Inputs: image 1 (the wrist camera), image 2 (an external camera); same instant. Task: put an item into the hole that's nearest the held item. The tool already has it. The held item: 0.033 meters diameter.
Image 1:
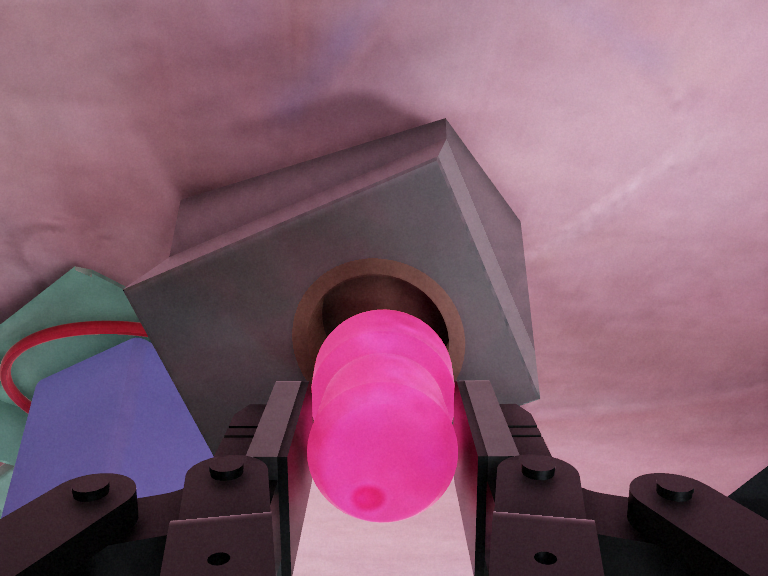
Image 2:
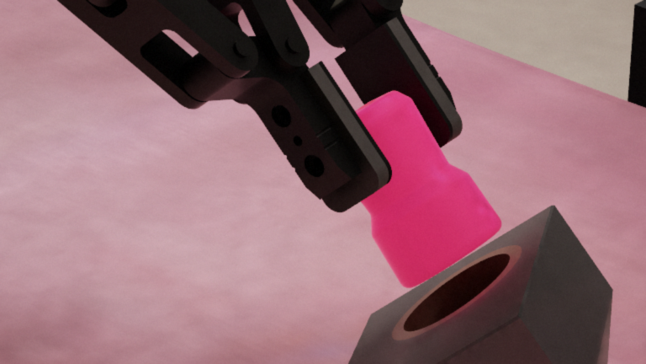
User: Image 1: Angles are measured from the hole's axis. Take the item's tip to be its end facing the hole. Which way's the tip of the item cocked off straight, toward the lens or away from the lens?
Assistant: Away
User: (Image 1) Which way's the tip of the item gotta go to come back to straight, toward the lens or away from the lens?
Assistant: Toward
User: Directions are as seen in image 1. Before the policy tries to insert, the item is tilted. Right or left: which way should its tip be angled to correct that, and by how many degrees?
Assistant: Right, 6 degrees
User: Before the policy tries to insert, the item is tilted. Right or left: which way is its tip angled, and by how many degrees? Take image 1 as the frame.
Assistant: Left, 6 degrees
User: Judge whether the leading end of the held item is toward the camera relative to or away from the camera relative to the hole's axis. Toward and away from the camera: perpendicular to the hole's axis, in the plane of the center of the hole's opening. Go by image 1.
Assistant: away
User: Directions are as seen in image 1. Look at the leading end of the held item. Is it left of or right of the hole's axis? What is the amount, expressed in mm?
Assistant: right, 3.9 mm
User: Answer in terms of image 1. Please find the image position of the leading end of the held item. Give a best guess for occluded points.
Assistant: (383, 373)
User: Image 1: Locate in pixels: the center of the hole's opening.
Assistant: (377, 342)
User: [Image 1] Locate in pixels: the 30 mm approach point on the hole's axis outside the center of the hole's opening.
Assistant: (356, 395)
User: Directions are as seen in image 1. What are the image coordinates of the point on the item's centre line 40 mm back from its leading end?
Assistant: (382, 445)
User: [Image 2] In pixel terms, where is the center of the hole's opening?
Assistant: (456, 292)
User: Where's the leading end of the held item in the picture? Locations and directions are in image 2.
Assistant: (455, 258)
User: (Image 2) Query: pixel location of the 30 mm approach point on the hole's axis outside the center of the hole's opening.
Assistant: (395, 205)
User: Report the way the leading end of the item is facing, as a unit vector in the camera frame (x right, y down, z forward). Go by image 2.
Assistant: [0.55, 0.84, 0.01]
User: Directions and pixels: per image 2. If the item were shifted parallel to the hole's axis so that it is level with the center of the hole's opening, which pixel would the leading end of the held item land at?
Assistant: (471, 282)
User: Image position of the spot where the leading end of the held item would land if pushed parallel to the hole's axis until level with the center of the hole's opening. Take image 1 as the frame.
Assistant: (387, 359)
